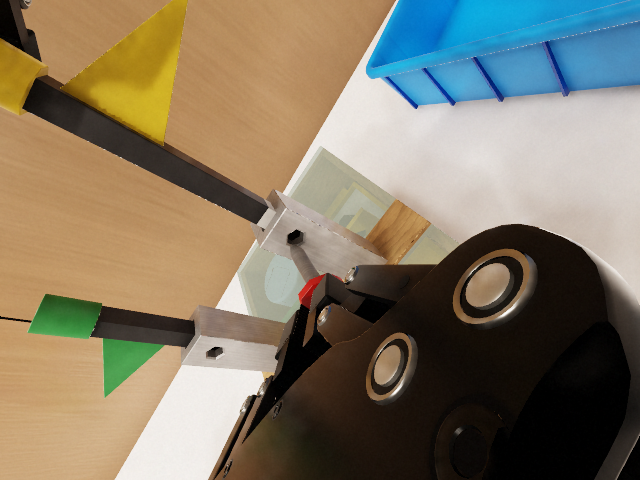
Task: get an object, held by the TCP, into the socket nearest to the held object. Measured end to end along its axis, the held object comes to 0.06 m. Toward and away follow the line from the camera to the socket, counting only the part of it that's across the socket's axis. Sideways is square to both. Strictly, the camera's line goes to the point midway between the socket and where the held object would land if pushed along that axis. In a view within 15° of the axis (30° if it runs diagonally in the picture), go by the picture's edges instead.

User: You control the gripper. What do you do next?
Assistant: Swing the object's tail end 4° nearer to the camera, pivoting on its leading end. Shift the object 3 mm to the right and 2 mm nearer to the camera. Then push it straight in.
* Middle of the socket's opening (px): (296, 238)
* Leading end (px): (293, 247)
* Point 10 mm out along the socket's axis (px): (304, 251)
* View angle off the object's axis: 42°
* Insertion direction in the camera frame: [-0.39, -0.52, 0.76]
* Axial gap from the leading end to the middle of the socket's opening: 2 mm
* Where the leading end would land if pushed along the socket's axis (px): (292, 244)
